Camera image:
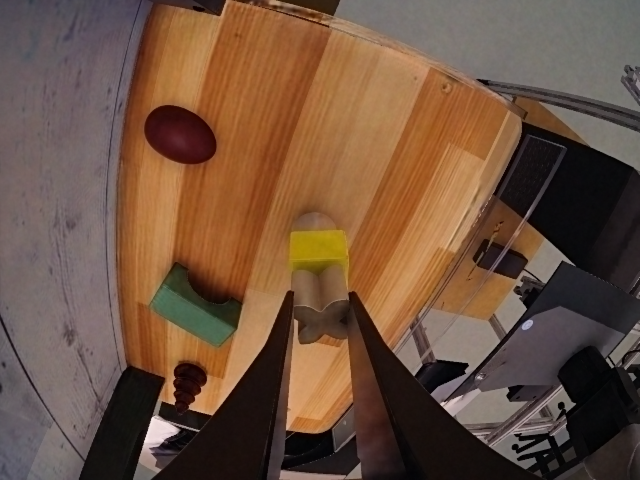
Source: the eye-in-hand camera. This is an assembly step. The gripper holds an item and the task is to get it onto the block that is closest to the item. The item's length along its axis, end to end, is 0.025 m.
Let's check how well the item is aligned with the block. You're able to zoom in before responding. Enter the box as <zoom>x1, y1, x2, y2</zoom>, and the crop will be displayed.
<zoom>260, 250, 360, 350</zoom>
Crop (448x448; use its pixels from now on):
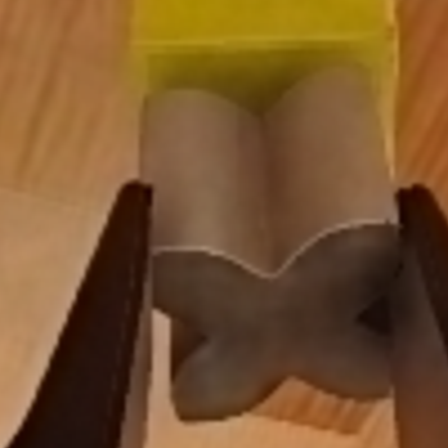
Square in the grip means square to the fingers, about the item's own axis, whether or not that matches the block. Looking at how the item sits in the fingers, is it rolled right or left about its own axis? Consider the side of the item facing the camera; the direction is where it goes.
left
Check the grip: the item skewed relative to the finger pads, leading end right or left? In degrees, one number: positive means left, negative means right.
1
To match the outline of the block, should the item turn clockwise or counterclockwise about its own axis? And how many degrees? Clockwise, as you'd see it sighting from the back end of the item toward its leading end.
clockwise, 7 degrees
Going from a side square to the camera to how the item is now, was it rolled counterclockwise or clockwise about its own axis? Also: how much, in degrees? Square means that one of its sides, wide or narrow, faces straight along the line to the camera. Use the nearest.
counterclockwise, 5 degrees
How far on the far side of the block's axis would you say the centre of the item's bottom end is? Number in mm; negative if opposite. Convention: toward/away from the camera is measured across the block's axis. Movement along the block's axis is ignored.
-0.4
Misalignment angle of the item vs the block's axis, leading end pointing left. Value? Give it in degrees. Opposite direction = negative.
0
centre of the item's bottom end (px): [271, 166]
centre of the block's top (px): [266, 152]
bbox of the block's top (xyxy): [128, 35, 397, 256]
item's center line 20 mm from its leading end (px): [279, 294]
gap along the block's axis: 3.1 mm
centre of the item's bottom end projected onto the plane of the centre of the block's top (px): [270, 149]
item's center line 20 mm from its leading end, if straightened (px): [278, 293]
